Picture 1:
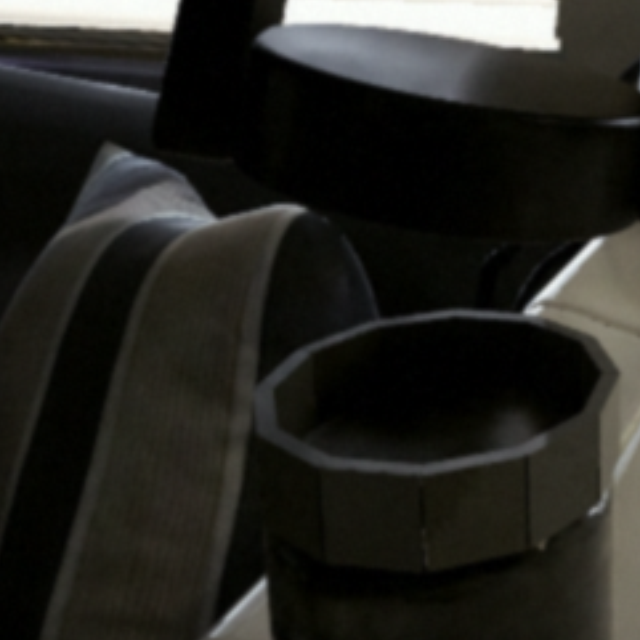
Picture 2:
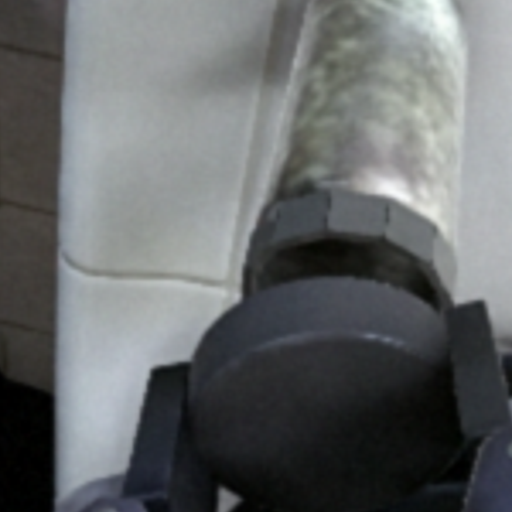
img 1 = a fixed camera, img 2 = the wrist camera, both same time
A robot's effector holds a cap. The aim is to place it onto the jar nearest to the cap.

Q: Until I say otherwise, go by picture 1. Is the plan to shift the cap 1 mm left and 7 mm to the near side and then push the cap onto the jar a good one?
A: No. Swing the cap's back end 12° left and 3° to the near side, pivoting on its leading end. Then make that move, and push it straight on.
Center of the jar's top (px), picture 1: (440, 378)
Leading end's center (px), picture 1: (444, 178)
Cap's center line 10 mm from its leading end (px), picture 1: (460, 92)
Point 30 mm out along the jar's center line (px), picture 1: (430, 120)
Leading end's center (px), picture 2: (326, 376)
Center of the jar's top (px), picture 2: (344, 306)
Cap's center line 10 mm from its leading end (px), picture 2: (329, 421)
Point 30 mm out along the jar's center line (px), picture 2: (324, 442)
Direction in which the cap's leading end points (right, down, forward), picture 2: [-0.06, -0.52, 0.85]
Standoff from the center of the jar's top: 21 mm
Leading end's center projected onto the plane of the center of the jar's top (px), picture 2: (340, 281)
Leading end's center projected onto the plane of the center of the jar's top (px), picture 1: (450, 351)

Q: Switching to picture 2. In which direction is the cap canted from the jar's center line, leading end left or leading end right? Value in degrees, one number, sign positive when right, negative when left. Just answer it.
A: -10

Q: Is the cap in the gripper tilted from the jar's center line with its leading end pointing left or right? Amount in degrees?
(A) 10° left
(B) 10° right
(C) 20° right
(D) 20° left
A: A

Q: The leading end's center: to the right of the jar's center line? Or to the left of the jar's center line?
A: Left

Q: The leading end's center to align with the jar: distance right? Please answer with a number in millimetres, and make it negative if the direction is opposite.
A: 1
